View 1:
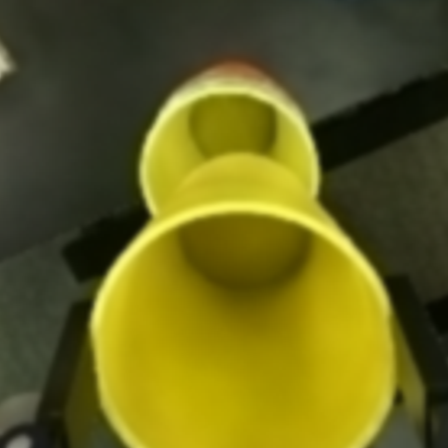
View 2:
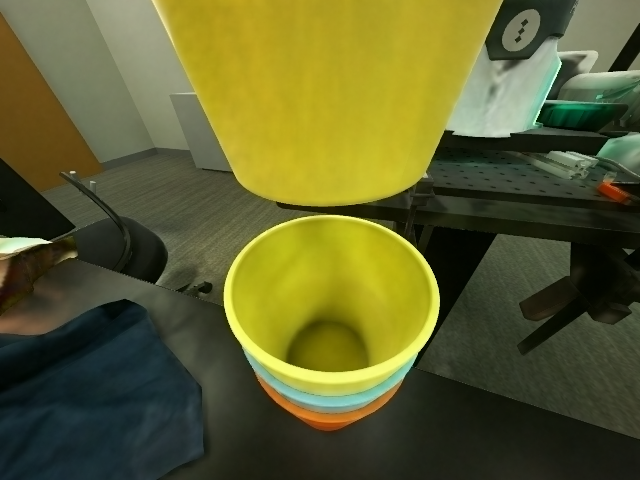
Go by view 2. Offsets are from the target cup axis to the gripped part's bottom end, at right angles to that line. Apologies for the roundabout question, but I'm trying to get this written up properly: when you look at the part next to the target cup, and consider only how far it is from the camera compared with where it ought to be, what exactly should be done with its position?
Move it closer to the camera
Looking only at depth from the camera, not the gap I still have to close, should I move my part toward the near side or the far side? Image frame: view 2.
Toward the near side.
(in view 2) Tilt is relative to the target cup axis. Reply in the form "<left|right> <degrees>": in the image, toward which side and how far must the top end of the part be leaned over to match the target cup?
right 2
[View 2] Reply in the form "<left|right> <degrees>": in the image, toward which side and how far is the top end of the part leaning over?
left 2
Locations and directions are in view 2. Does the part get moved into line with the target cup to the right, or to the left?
right
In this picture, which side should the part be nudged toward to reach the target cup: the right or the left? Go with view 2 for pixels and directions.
It should be nudged toward the right.
